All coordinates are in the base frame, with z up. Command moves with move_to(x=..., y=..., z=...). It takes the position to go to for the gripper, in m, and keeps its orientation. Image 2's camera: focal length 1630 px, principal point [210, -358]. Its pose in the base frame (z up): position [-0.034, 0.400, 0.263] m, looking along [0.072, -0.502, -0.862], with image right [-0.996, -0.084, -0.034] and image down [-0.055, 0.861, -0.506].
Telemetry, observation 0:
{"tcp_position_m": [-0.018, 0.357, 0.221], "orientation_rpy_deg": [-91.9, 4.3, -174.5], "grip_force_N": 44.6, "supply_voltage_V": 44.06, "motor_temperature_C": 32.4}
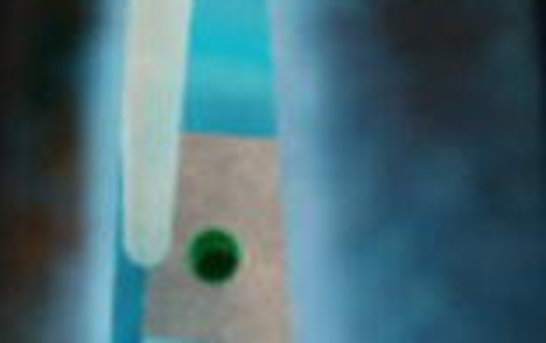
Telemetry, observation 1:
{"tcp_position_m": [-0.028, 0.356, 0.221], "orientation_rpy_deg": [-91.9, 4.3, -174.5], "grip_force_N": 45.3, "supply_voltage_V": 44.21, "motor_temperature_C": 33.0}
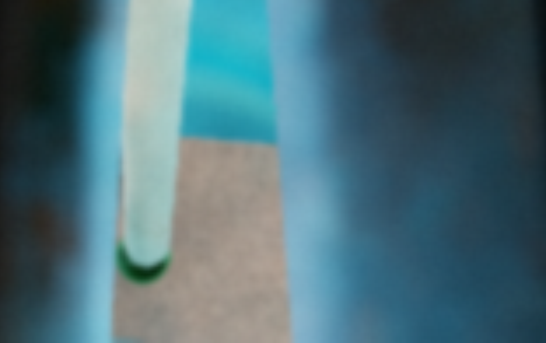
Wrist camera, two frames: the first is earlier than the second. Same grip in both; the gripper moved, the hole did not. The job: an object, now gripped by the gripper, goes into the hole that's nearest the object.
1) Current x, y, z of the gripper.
[-0.028, 0.356, 0.221]

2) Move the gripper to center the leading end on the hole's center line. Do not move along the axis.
move_to(x=-0.025, y=0.352, z=0.221)

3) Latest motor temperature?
33.0 C

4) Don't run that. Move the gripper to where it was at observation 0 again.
move_to(x=-0.018, y=0.357, z=0.221)

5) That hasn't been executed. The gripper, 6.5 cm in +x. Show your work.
Now at [-0.028, 0.356, 0.221]
Move by [0.065, 0.000, 0.000]
x: -0.028 + 0.065 = 0.037
y: 0.356 + 0.000 = 0.356
z: 0.221 + 0.000 = 0.221
Final answer: move_to(x=0.037, y=0.356, z=0.221)
